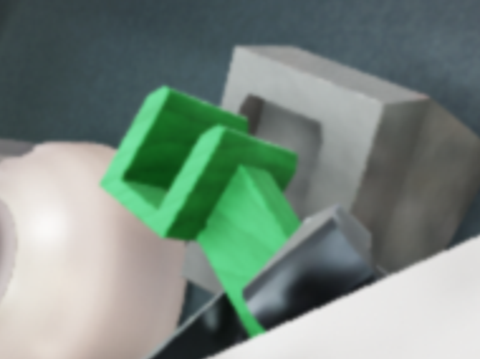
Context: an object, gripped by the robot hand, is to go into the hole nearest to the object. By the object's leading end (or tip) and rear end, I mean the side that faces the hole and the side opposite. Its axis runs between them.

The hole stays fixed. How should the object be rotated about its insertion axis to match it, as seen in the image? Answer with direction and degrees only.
counterclockwise 10 degrees

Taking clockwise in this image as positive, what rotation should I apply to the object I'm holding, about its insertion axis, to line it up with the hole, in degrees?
-10°

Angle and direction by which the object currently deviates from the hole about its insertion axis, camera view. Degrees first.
10° clockwise

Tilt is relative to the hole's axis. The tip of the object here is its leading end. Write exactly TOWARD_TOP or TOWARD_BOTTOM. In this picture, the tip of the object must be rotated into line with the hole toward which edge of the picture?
TOWARD_TOP

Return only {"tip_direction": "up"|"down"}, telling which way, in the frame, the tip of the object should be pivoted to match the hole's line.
{"tip_direction": "up"}

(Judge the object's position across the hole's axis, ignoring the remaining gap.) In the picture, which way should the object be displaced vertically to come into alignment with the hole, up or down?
Up

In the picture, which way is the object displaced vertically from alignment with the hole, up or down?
Down

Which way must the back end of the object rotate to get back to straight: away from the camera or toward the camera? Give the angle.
Away from the camera, 7°

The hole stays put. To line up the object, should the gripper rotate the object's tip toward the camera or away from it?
Rotate the tip 7° toward the camera.

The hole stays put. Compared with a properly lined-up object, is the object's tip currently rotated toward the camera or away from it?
The tip is rotated 7° away from the camera.
